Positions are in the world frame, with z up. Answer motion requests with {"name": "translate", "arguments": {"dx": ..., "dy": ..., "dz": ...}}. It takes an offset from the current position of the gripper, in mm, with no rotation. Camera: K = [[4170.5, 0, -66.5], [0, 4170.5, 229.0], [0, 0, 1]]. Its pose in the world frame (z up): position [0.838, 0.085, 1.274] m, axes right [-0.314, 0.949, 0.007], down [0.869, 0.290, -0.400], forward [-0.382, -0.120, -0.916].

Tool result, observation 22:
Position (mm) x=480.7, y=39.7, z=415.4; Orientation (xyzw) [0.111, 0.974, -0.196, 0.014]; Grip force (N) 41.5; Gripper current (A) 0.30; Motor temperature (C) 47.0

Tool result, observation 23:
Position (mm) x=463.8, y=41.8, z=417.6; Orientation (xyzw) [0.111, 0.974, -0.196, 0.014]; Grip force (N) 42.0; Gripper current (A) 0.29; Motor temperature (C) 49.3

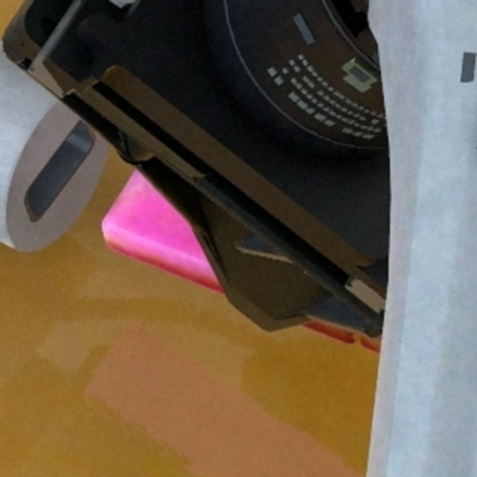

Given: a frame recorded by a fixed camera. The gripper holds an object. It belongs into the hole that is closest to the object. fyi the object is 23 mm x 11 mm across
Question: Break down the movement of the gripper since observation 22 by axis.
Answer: x=-16.9, y=2.1, z=2.2
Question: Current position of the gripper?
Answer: x=463.8, y=41.8, z=417.6
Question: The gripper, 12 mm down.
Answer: {"name": "translate", "arguments": {"dx": 0.0, "dy": 0.0, "dz": -12.0}}
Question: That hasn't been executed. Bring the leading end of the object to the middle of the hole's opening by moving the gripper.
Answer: {"name": "translate", "arguments": {"dx": -3.3, "dy": -16.2, "dz": -2.0}}
